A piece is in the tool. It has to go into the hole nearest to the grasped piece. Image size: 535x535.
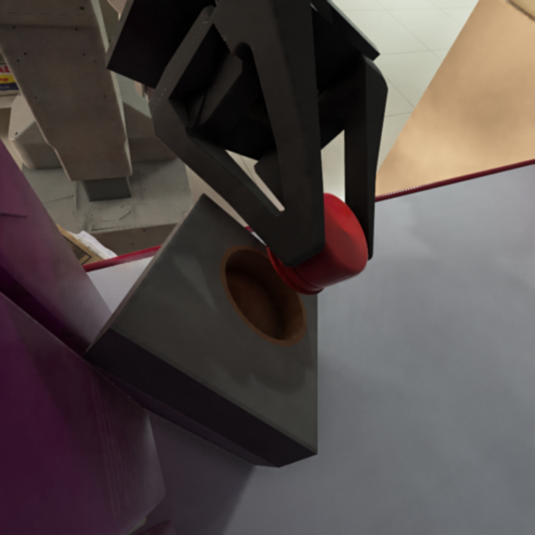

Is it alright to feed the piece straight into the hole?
No. Tilt the piece's tail end 10° up in the image and 11° away from the camera, pivoting on its leading end. Move the piece 5 mm down in the image and 7 mm toward the camera. Then slide it straight in.
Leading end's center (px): [297, 252]
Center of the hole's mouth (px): [266, 292]
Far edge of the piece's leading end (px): [316, 240]
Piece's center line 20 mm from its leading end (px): [342, 230]
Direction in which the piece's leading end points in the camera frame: [-0.68, 0.34, 0.65]
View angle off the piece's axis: 55°
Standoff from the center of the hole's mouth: 16 mm
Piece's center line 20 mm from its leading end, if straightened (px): [339, 219]
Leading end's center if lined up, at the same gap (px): [298, 268]
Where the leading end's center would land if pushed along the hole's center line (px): [267, 276]
